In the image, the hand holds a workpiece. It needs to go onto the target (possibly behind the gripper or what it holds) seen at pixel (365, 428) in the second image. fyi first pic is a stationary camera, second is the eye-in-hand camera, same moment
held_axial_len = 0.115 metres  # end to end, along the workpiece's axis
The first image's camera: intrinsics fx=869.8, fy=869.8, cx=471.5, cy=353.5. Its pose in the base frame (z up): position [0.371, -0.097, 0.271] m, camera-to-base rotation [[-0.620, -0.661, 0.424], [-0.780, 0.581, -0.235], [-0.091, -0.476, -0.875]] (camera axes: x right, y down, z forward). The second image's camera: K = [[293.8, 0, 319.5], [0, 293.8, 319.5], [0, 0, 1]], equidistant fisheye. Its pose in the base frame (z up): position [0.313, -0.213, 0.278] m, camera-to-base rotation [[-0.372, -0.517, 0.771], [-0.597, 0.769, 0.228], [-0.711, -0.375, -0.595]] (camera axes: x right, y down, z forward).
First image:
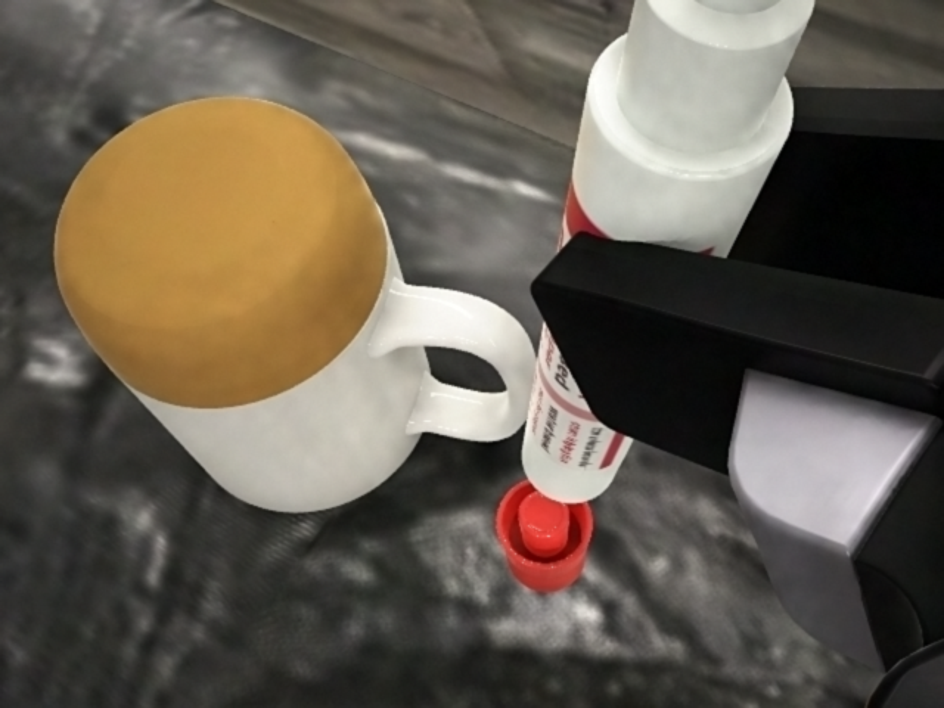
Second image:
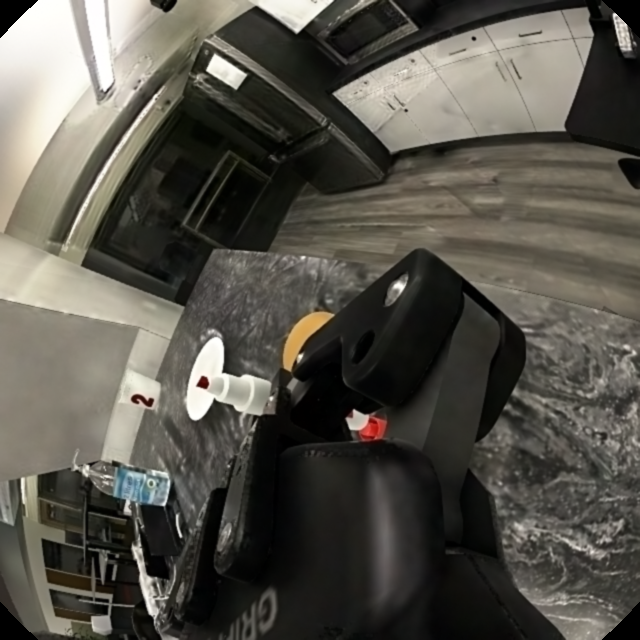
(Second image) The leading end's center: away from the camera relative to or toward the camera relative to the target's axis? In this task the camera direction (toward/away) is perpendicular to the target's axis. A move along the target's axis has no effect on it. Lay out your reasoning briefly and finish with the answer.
The second image: leading end at (358, 417), target at (365, 428)
The first image: leading end at (569, 458), target at (543, 513)
Let g be the gap along the axis, d the offset away from the second image's camera, and s the offset downward in the second image
s ≈ -6.4 mm
In the second image it looks 5.7 mm out along the axis: 0.61 g + 0.79 d + 0.02 s = 5.7
In the first image it looks 5.0 mm across the axis (right is positive): -0.97 d - 0.24 s = 5.0
Solving: g = 14.2 mm, d = -3.6 mm
=> Toward

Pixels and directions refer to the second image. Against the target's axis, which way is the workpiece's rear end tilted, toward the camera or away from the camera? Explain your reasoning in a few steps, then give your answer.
If it were straight, the workpiece would be seen about 40° from end-on
It's seen about 33° from end-on
Its rear end leans 40 - 33 = 7° toward the camera, so its leading end points away from the camera
=> Toward
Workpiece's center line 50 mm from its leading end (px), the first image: (612, 330)
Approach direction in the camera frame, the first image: [0.09, 0.48, 0.87]
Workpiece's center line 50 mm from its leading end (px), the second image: (307, 408)
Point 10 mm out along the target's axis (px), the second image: (356, 426)
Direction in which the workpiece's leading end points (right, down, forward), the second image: [0.64, 0.35, 0.68]
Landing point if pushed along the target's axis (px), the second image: (370, 420)
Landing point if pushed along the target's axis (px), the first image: (568, 485)

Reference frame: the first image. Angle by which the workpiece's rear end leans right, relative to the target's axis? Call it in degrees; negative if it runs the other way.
6

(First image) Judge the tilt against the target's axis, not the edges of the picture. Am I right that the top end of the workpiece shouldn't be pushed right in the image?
Yes
